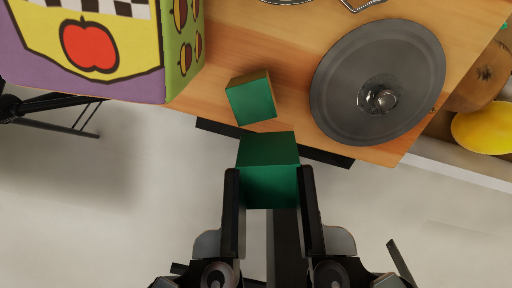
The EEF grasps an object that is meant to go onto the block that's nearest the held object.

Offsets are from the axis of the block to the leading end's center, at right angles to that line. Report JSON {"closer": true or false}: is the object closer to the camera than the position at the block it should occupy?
{"closer": false}
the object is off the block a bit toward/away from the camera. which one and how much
away, 16.8 mm
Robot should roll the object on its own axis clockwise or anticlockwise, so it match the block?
anticlockwise
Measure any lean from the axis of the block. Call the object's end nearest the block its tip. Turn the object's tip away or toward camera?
away
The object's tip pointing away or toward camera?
toward
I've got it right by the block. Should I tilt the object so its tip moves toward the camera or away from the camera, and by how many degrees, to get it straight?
Tip away from the camera, 3°
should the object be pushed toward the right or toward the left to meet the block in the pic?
toward the left
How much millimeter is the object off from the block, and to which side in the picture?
13.2 mm to the right
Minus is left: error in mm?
13.2 mm
